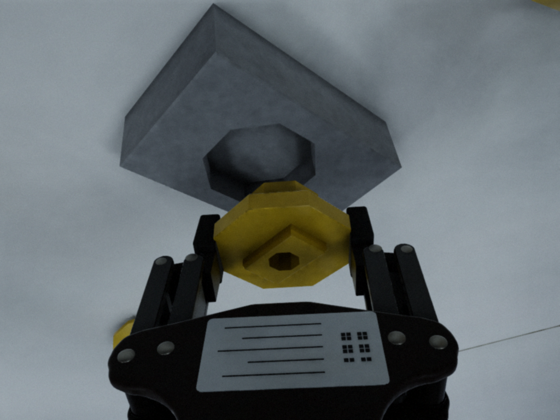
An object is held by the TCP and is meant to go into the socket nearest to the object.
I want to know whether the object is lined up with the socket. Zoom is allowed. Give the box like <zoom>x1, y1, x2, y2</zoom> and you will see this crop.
<zoom>150, 20, 410, 280</zoom>
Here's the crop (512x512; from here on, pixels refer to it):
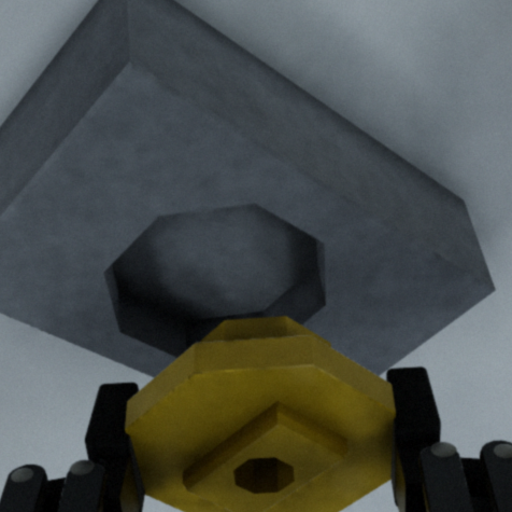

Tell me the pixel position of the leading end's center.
(260, 366)

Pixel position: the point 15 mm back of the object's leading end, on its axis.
(262, 426)

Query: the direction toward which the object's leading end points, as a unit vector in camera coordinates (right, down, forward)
[-0.02, -0.75, 0.66]

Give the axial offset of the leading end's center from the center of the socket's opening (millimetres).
24.4

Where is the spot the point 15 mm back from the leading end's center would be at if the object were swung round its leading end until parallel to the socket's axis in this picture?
(269, 428)

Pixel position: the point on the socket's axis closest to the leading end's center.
(229, 378)

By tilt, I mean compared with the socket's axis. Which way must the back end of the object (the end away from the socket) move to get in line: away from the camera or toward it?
Away from the camera

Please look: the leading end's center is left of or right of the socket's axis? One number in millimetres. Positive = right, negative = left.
6.4

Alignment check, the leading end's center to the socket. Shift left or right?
Left

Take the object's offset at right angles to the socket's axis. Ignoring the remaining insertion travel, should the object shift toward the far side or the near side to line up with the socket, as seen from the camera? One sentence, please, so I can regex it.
It should shift toward the far side.
